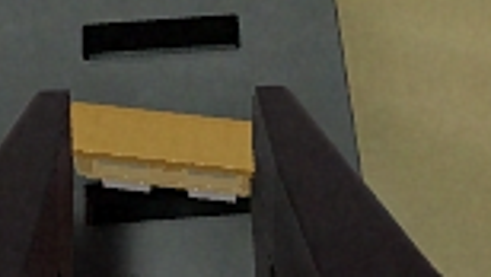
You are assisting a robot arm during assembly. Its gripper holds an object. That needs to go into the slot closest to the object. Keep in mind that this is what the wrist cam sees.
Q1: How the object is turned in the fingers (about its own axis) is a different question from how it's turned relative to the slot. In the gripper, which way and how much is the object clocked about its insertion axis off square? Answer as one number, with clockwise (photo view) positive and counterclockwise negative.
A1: 8°
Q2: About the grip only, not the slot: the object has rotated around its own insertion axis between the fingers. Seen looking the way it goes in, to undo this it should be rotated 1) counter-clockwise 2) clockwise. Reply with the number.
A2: 1
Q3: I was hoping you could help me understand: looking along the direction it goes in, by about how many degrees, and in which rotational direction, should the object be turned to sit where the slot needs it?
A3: 10° counterclockwise
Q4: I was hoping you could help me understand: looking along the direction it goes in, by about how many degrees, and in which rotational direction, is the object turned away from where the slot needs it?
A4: 10° clockwise
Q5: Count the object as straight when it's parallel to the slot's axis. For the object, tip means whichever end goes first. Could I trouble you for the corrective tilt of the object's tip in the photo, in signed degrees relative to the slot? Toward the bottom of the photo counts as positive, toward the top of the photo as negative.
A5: -3°
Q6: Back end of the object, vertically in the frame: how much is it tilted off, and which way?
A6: 3°, up
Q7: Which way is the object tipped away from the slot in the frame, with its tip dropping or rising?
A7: dropping
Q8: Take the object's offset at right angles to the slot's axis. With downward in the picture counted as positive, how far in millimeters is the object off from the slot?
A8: +1 mm
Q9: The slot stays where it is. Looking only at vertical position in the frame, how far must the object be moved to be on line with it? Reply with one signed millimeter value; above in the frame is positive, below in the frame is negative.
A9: +1 mm
